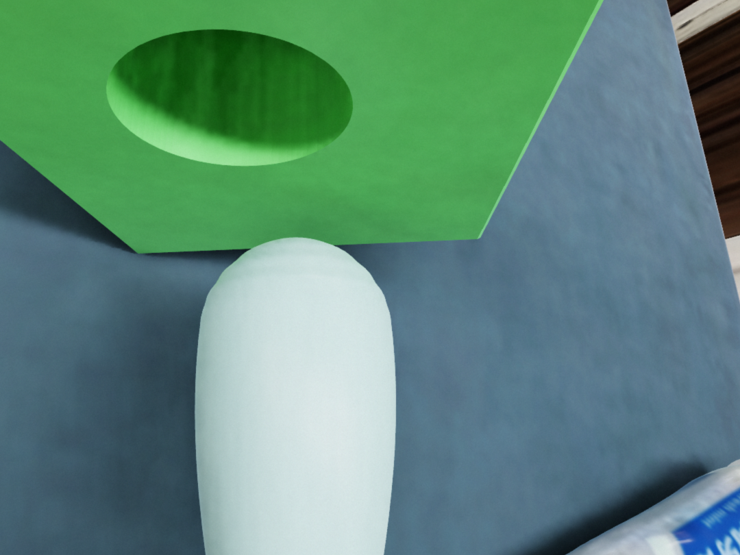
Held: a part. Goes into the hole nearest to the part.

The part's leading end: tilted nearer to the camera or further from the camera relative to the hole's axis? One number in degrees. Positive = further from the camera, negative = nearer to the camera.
1

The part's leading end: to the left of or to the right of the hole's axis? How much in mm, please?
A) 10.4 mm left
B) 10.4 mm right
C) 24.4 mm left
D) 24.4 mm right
B

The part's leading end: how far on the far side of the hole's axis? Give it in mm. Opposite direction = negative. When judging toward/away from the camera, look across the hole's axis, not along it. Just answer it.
26.3

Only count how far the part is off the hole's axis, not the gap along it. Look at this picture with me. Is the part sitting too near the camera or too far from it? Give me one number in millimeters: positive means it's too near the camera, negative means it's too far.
-26.3 mm

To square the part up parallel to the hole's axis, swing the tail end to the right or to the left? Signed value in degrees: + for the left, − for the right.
0
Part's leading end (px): (296, 241)
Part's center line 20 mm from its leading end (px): (295, 355)
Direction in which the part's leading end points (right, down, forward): [-0.01, -0.93, 0.37]
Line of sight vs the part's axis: 69°
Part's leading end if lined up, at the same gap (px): (229, 170)
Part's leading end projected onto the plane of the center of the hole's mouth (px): (296, 194)
